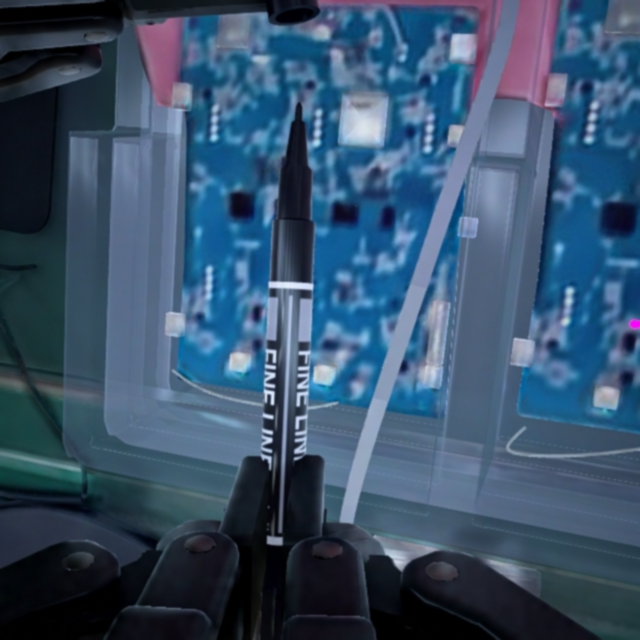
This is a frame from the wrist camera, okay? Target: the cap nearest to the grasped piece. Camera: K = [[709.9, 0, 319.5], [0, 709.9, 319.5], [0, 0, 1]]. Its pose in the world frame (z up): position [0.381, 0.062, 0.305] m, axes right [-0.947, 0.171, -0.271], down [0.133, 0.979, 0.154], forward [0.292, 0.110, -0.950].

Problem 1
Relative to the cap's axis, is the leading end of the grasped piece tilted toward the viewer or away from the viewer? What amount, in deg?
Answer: away, 4°
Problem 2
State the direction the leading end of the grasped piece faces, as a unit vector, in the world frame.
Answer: [-0.18, -0.97, -0.15]
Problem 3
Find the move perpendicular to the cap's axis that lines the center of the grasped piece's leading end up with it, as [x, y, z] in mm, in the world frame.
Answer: [-4.2, -0.3, 7.8]
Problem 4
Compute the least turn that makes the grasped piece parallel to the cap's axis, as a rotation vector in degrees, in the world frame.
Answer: [-7, 0, 11]
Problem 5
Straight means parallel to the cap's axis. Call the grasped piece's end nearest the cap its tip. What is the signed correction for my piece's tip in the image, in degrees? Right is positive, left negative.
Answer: -12°
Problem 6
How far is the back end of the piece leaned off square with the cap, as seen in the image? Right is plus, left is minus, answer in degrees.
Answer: -12°
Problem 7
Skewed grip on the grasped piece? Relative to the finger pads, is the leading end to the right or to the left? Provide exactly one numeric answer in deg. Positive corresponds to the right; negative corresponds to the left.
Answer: 1
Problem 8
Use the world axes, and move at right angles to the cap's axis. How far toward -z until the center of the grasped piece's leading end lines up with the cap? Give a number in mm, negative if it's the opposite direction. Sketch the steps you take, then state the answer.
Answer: Move to the right ≈ 1.9 mm, along [-0.96, 0.01, -0.27]
Move away from the viewer ≈ -8.7 mm, along [0.27, 0.03, -0.96]
z: 1.9 × -0.27 + -8.7 × -0.96 = 7.8 mm
Answer: -7.8
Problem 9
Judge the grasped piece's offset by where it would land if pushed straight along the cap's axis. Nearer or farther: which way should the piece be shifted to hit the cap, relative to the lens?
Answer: Nearer
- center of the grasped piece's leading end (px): [299, 102]
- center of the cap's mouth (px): [294, 15]
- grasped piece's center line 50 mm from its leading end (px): [288, 327]
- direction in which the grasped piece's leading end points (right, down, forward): [0.05, -1.00, -0.02]
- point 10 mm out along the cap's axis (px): [302, 64]
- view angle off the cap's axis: 71°
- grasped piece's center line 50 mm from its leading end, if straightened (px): [335, 324]
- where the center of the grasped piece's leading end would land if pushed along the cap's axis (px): [287, 30]
